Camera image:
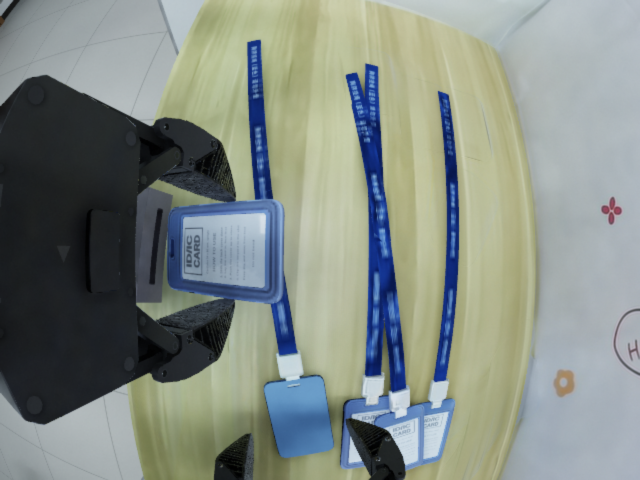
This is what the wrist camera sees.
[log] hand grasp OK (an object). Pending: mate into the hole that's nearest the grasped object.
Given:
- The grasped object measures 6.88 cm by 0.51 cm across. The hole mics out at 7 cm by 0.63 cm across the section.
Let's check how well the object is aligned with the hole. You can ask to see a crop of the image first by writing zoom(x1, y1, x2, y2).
zoom(140, 120, 370, 350)
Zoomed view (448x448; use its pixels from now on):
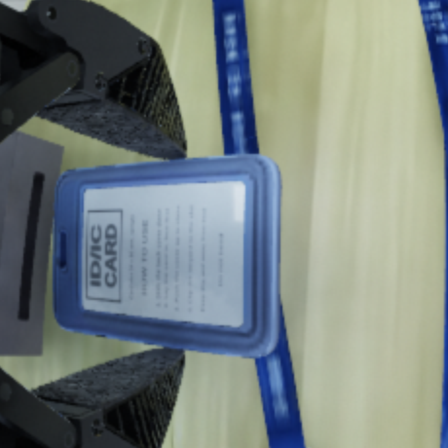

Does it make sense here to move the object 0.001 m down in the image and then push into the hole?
Not yet. That move goes the wrong way. Tilt the object's rear end 4° toward the camera, pivoting on its leading end. Twist it 7° clockwise, as seen from its rear end. Move the object 0.001 m up in the image. Then guide it straight in.

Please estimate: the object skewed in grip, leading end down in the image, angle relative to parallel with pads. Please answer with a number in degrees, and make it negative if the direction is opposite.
0

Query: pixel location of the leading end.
(55, 249)

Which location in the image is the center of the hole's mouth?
(29, 246)

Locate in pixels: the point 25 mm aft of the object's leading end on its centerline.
(93, 251)

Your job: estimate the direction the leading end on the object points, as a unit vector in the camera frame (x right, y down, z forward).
[-0.94, -0.01, 0.33]

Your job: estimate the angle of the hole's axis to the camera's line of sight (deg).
33°

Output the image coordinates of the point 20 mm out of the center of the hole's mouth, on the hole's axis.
(53, 246)

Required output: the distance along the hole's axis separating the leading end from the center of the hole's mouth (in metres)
0.021 m

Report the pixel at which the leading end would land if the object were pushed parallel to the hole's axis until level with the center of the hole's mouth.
(30, 248)
